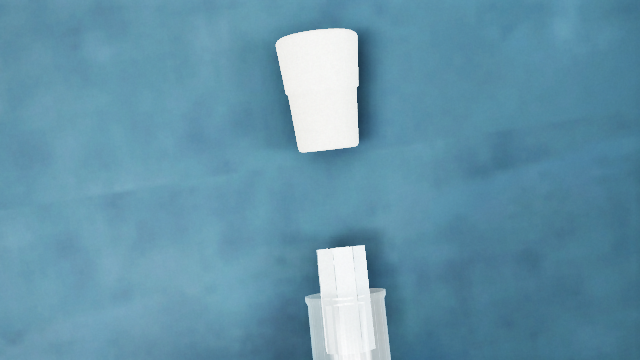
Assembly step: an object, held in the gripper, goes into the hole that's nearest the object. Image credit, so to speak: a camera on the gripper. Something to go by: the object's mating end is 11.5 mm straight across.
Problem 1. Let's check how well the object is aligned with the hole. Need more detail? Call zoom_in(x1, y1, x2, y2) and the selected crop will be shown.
zoom_in(160, 10, 510, 360)
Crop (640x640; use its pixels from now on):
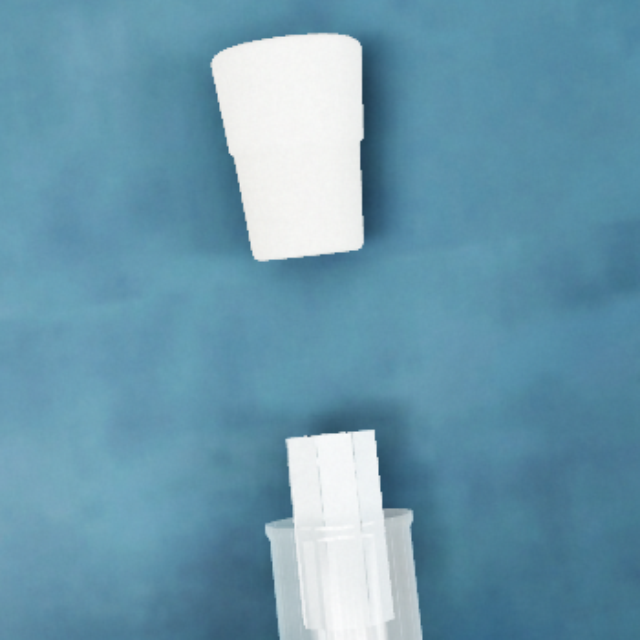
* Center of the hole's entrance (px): (308, 254)
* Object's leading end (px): (329, 434)
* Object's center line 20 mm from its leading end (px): (345, 586)
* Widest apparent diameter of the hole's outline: 97 px
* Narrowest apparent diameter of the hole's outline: 2 px
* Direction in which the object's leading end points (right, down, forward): [-0.10, -0.99, 0.11]
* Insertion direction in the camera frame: [-0.11, -0.99, -0.07]
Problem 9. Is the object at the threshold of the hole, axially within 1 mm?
No
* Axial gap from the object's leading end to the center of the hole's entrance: 24 mm
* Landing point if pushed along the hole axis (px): (308, 254)
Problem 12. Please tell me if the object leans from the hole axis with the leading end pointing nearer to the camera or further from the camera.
Further
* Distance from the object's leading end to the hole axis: 0 mm
